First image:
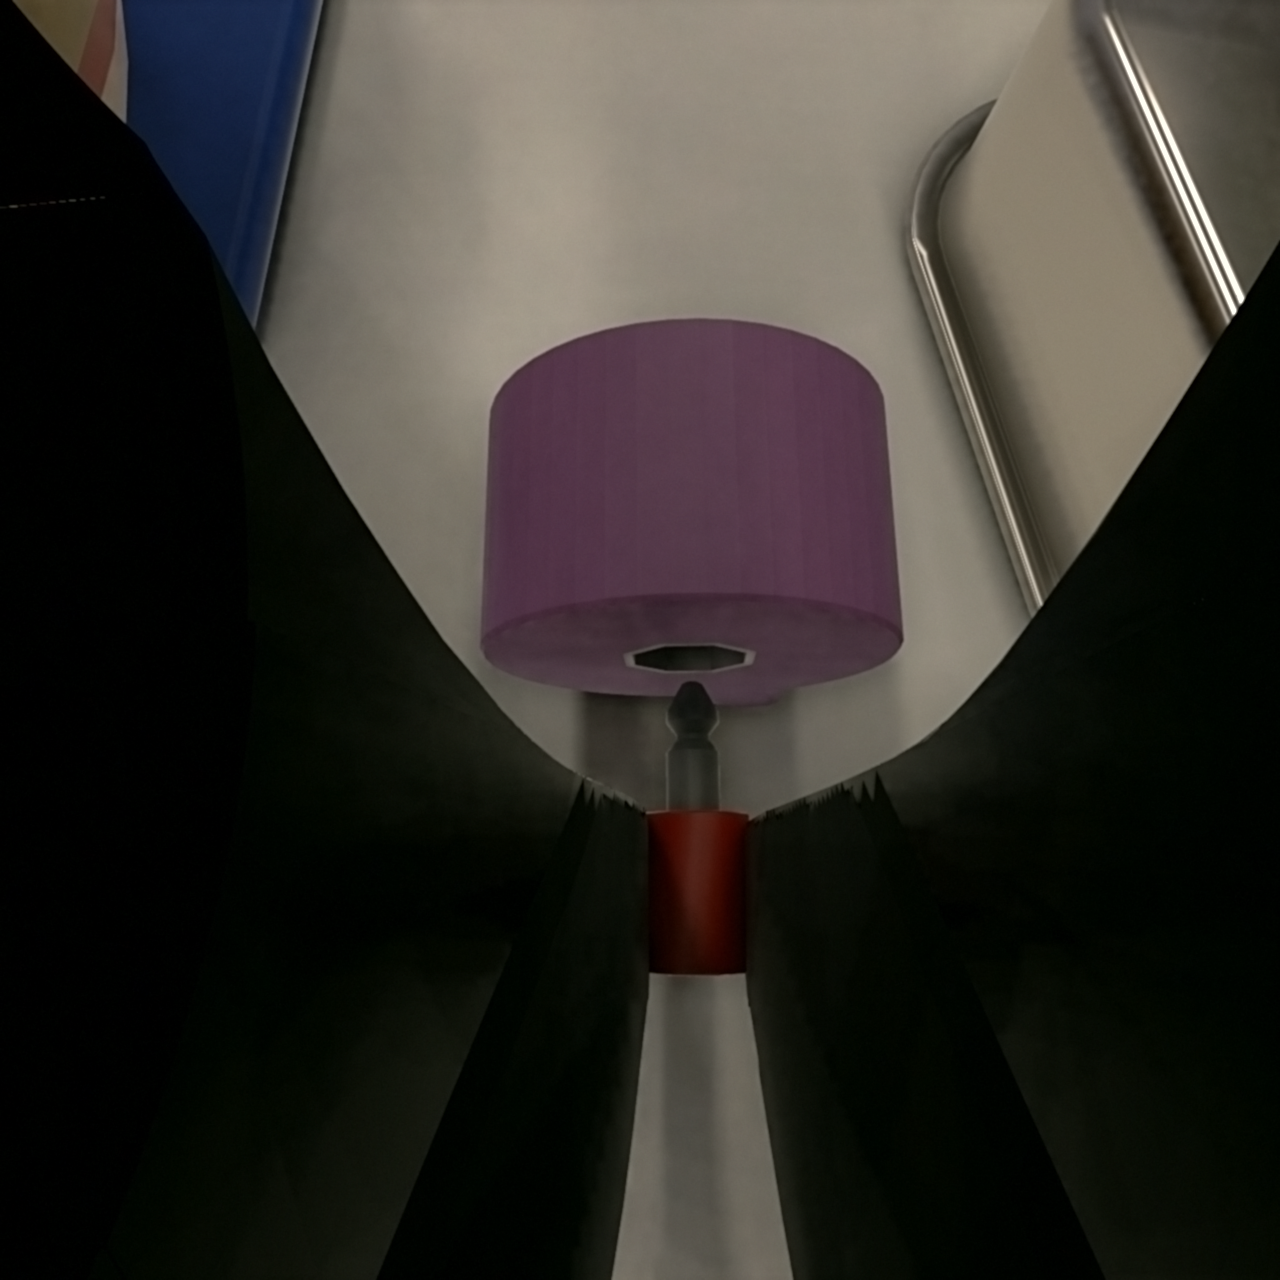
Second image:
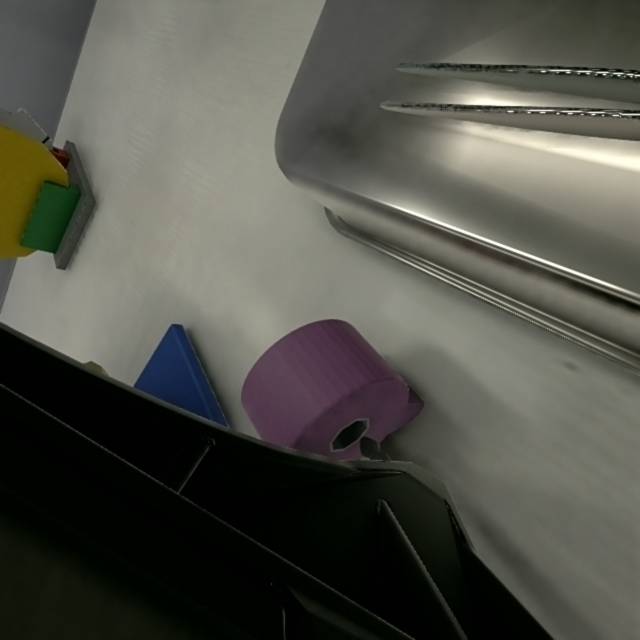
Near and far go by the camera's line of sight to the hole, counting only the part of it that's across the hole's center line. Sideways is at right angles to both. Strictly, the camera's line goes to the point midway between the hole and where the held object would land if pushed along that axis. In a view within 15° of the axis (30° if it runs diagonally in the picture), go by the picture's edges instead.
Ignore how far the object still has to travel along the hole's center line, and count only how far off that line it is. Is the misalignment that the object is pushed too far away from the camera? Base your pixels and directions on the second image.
Yes

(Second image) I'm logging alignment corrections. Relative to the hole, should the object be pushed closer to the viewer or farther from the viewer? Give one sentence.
It should be pushed closer to the viewer.

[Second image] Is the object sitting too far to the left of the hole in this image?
No

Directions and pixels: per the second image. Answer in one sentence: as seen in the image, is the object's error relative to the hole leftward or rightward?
Its error is rightward.

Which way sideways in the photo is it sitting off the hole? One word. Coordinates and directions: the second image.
right
